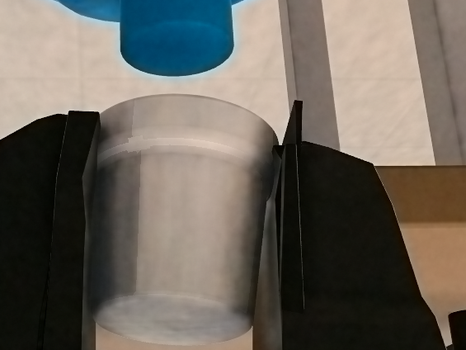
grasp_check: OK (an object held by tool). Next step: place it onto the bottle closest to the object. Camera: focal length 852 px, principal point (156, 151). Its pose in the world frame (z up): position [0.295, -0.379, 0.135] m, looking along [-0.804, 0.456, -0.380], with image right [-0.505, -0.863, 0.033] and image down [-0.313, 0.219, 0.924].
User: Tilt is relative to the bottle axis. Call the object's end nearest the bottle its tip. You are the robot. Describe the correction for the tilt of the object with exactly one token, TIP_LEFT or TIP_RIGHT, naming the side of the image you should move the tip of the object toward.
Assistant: TIP_LEFT

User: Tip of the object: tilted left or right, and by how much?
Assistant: Right by 5°

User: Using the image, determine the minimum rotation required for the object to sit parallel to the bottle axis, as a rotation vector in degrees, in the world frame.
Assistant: [2, -8, 0]

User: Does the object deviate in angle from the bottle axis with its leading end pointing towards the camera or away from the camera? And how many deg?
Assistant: away, 6°

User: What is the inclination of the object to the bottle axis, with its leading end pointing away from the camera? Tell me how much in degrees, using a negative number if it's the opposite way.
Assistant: 6

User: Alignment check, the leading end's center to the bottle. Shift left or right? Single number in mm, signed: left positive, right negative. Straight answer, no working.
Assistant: 0

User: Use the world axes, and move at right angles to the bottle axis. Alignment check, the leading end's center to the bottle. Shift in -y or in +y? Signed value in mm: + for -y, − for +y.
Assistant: 0

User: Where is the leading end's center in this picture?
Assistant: (182, 143)

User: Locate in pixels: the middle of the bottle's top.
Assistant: (177, 52)

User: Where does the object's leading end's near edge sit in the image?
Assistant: (180, 91)

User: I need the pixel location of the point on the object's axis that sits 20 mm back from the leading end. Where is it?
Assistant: (173, 291)

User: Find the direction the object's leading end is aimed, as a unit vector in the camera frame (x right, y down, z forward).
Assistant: [0.07, -0.88, 0.47]

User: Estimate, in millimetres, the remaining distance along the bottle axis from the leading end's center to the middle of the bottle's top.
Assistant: 13 mm

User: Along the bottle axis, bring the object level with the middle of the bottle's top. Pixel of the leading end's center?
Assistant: (177, 52)
